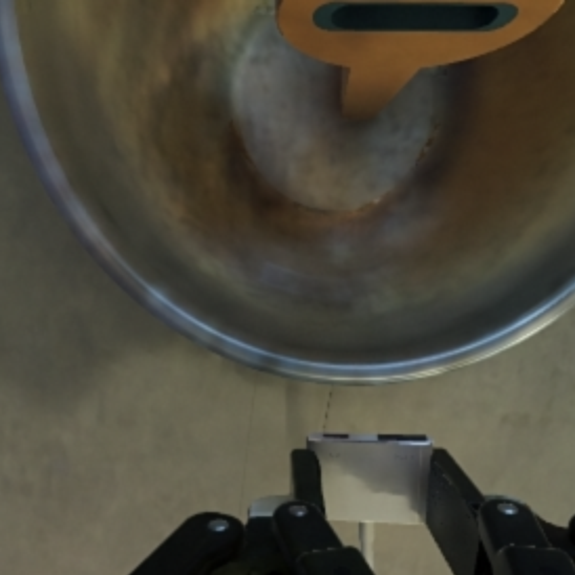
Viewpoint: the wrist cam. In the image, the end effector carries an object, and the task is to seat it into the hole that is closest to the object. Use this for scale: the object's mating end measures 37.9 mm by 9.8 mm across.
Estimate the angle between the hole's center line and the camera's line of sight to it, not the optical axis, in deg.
67.9°
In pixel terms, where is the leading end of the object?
(369, 435)
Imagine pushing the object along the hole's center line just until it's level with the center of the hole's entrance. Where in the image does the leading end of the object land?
(386, 29)
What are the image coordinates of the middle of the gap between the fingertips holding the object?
(365, 474)
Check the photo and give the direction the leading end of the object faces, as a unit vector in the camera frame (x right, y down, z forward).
[-0.01, -0.97, -0.24]
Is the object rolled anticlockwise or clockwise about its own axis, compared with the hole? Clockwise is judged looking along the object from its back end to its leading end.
Anticlockwise
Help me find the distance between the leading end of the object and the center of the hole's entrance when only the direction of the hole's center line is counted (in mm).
106.9 mm
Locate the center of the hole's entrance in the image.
(413, 17)
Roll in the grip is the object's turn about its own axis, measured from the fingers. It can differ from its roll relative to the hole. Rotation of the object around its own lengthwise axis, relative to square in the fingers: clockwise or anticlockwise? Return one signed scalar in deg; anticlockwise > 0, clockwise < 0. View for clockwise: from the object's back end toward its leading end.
9.1
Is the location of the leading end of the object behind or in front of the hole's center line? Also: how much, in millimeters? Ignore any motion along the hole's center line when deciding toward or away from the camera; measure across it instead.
Behind, 4.9 mm
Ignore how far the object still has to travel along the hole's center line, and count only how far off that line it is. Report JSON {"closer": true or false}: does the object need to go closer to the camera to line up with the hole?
{"closer": true}
